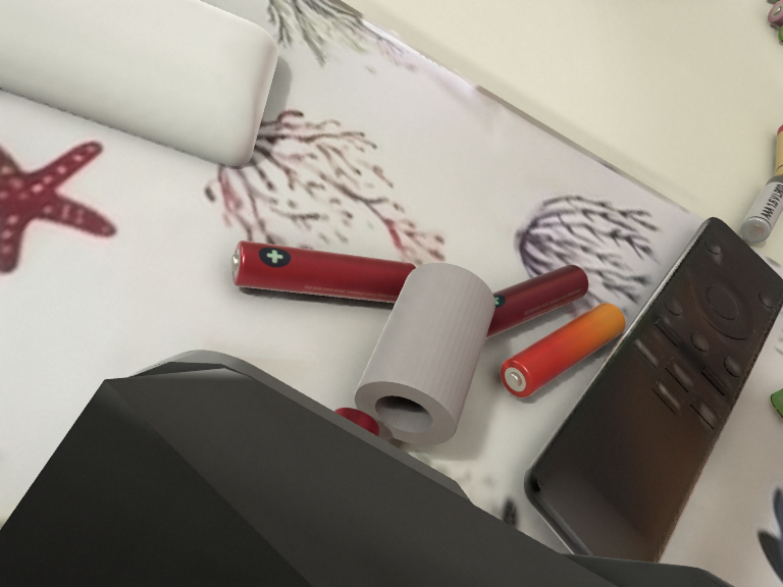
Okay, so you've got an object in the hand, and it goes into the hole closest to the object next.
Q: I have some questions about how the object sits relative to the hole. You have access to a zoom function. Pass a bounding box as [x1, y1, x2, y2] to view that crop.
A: [220, 280, 470, 530]
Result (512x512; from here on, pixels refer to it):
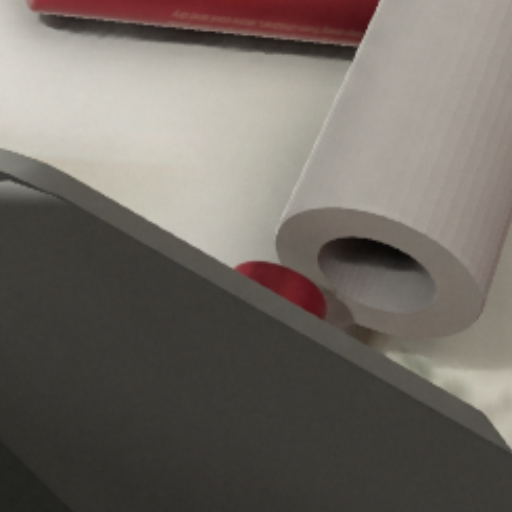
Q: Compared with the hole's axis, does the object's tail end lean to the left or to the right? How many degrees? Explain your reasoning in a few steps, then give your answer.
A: Leading end at (284, 279)
10 mm back along its center line: (244, 372)
If it were straight, that would be at (244, 371)
The difference has a component of 0.8 px to the right
At about 11.19 px/mm, that's 0.8 / 11.19 = 0.1 mm
Its tail end leans asin(0.1 / 10) = 1° that way, so its leading end points to the left
=> 1° right
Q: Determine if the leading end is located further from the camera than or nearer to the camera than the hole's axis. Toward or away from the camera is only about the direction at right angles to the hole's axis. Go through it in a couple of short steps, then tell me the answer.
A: Leading end at (284, 279), hole at (376, 275)
Gap along the axis ≈ 2.1 mm
Pushed straight in, it lands at (292, 260)
Its miss has a component of 19.0 px further from the camera
Scale that way ≈ 5.34 px/mm
Offset = 19.0 / 5.34 = 3.6 mm
=> further
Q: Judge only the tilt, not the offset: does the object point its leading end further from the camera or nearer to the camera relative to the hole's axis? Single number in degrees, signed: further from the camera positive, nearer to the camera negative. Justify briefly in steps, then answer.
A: If it were straight, the object would be seen about 62° from end-on
It's seen about 62° from end-on
Its tail end leans 62 - 62 = 0°
=> 0
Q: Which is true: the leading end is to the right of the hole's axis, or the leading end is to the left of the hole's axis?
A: left
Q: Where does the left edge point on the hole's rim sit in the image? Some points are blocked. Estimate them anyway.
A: (317, 250)
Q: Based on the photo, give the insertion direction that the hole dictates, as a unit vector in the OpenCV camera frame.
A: [0.33, -0.70, 0.63]
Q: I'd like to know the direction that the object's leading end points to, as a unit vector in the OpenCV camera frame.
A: [0.32, -0.71, 0.62]
